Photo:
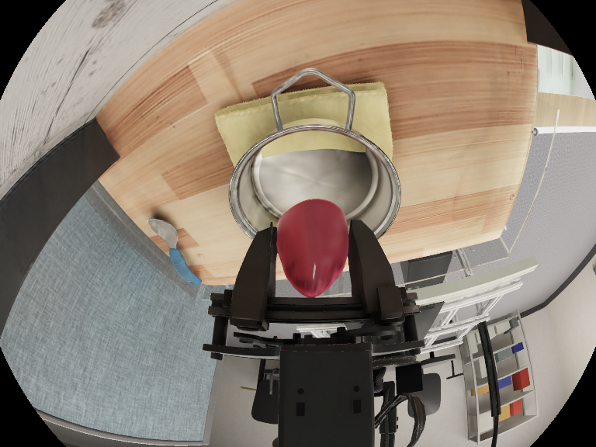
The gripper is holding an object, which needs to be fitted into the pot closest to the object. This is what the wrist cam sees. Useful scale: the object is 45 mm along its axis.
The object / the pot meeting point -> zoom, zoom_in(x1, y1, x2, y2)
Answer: zoom_in(170, 80, 500, 410)
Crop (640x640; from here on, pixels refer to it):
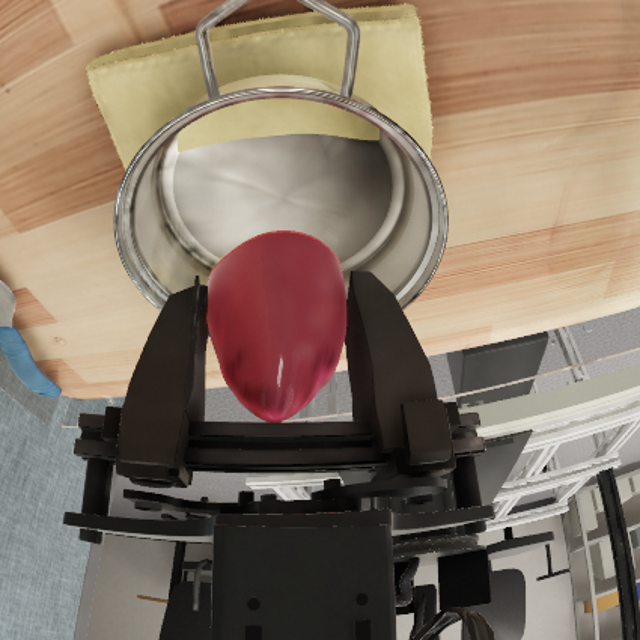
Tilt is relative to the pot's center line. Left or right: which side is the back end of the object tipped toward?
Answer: Right
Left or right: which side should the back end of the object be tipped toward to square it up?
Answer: Left
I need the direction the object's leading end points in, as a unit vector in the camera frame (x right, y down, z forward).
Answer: [0.01, -0.80, 0.60]
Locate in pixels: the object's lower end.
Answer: (277, 279)
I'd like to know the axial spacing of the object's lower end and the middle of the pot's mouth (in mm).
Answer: 3.9 mm
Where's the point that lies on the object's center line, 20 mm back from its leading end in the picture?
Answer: (279, 338)
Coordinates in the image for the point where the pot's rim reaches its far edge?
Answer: (274, 349)
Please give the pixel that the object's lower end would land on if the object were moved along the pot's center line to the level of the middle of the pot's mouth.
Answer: (277, 270)
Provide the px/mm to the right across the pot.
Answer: 3.4
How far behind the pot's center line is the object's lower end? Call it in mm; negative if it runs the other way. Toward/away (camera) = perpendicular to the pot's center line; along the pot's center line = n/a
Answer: 7.5
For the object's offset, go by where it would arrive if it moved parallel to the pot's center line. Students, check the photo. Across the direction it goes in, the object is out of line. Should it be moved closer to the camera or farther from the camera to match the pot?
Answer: Closer
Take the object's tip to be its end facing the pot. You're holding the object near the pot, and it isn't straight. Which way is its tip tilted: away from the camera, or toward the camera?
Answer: toward
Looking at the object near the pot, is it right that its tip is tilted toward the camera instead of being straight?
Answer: Yes
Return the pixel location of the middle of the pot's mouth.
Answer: (278, 252)
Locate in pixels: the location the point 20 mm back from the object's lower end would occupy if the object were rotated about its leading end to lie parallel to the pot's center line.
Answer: (275, 333)
